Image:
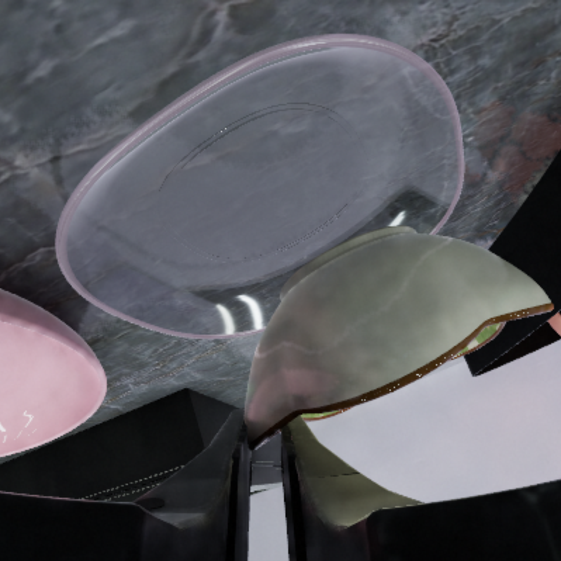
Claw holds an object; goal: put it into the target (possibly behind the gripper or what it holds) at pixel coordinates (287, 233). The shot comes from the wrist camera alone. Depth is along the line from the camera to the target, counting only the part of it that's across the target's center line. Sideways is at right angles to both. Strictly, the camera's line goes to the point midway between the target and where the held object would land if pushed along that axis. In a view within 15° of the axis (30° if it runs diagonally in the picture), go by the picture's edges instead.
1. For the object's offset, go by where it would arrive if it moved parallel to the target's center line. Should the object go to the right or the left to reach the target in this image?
The left

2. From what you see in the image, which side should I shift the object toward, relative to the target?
The left

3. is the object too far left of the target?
no

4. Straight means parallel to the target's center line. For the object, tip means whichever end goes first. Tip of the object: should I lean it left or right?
Right.

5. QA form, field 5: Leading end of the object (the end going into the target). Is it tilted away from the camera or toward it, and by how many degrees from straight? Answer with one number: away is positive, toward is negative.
-9°

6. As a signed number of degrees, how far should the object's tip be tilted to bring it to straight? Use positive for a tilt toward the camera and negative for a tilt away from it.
-9°
